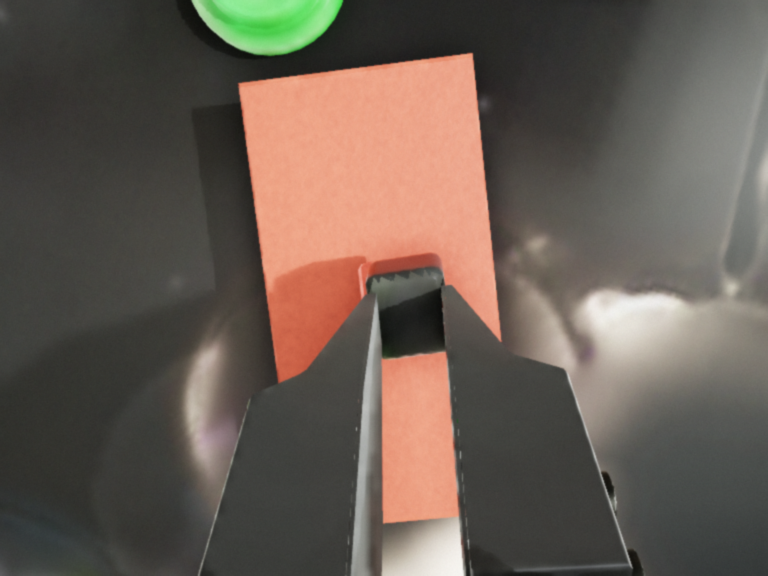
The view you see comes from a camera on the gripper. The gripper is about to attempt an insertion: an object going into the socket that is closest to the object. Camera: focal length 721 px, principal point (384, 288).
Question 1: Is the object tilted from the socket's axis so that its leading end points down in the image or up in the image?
up

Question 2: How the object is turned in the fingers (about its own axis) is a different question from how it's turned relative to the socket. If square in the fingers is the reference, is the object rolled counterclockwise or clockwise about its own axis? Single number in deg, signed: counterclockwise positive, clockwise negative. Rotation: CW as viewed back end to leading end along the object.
4

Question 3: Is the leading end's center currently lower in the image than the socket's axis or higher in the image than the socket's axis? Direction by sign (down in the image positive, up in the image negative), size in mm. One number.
-3.2

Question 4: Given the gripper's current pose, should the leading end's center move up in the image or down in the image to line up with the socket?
down

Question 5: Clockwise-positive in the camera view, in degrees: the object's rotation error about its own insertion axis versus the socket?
-3°

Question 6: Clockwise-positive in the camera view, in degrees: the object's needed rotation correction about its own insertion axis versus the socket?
3°

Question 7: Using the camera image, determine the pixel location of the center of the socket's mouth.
(398, 300)

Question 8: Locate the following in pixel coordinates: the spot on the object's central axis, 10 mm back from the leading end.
(409, 315)

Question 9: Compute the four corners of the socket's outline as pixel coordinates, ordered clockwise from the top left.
(357, 263), (431, 254), (440, 338), (367, 346)

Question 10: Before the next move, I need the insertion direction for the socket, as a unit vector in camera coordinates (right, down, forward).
[0.05, -0.11, 0.99]

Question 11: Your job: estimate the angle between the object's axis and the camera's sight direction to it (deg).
19

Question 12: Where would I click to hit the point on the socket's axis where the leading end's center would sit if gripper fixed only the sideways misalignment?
(396, 313)

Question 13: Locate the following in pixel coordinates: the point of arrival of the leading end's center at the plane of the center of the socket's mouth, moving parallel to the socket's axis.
(411, 283)

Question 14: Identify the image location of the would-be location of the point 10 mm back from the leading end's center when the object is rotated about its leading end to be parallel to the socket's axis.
(409, 301)
